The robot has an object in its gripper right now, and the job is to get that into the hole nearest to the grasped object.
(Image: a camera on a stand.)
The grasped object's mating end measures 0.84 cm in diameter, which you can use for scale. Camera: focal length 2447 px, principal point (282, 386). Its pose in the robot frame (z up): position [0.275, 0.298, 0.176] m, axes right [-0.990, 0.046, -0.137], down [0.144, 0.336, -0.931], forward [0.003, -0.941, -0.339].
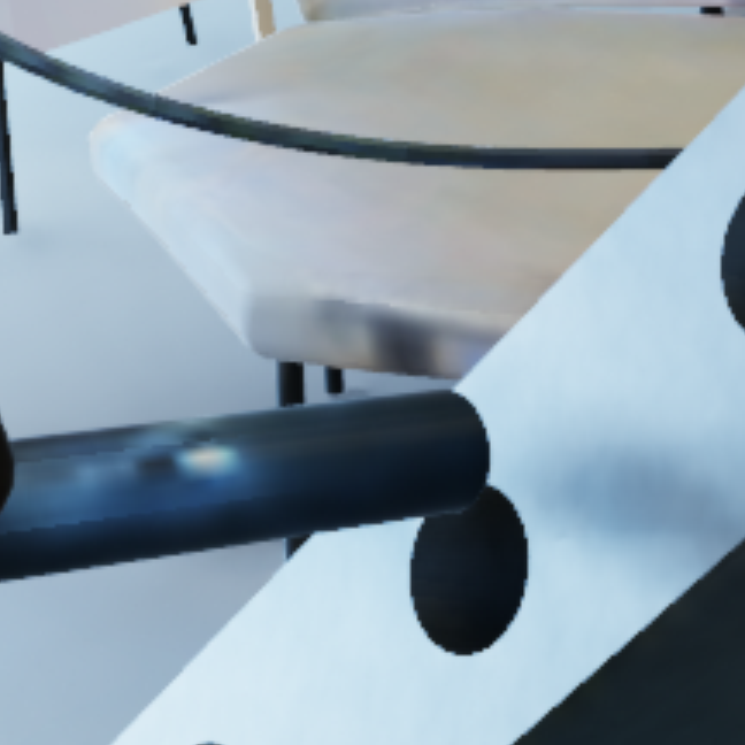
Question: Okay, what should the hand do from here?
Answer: Swing the object's rear end 13° up in the image, pivoting on its leading end. Shift the object 8 mm down in the image and 2 mm farther from the camera. Then push it straight in.
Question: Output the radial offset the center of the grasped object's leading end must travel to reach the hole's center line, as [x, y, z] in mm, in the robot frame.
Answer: [3.2, 1.6, -7.1]
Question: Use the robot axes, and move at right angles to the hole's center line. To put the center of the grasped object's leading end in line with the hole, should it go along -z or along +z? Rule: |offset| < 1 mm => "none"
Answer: -z
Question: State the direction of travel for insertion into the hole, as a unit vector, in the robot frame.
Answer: [-0.75, -0.49, -0.45]
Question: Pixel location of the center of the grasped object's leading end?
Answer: (452, 449)
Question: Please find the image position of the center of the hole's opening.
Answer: (467, 568)
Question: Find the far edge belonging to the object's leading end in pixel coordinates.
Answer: (413, 444)
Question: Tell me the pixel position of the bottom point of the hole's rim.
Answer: (454, 654)
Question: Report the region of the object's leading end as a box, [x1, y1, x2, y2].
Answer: [413, 388, 493, 511]
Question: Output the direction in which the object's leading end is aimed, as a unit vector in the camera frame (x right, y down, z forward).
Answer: [0.81, -0.09, 0.58]
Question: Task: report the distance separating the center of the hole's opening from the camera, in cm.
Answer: 17.0 cm
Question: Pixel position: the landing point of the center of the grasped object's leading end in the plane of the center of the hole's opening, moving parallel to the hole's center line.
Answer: (499, 457)
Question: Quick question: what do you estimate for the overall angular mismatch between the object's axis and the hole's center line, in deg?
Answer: 14°
